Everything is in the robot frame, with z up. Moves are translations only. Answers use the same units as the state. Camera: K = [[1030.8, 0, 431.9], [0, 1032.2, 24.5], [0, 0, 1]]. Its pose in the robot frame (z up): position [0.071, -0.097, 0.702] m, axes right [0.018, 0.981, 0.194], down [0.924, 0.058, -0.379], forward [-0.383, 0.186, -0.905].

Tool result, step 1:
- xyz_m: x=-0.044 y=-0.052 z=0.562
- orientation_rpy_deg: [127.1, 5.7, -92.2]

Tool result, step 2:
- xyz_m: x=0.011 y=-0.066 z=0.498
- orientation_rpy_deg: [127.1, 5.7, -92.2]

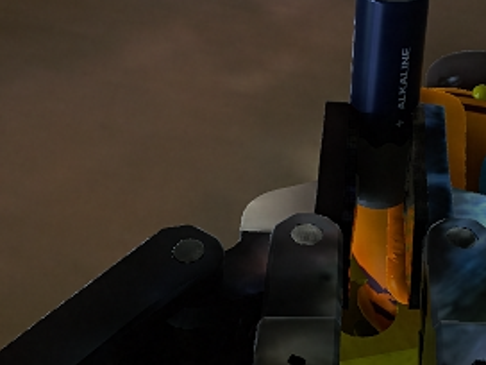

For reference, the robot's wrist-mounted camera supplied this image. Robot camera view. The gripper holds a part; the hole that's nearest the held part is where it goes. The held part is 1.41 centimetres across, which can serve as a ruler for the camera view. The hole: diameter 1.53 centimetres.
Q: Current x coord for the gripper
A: 0.011 m
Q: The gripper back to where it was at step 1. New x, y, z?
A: x=-0.044 y=-0.052 z=0.562
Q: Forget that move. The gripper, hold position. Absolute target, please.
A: x=0.011 y=-0.066 z=0.498
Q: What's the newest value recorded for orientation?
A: [127.1, 5.7, -92.2]
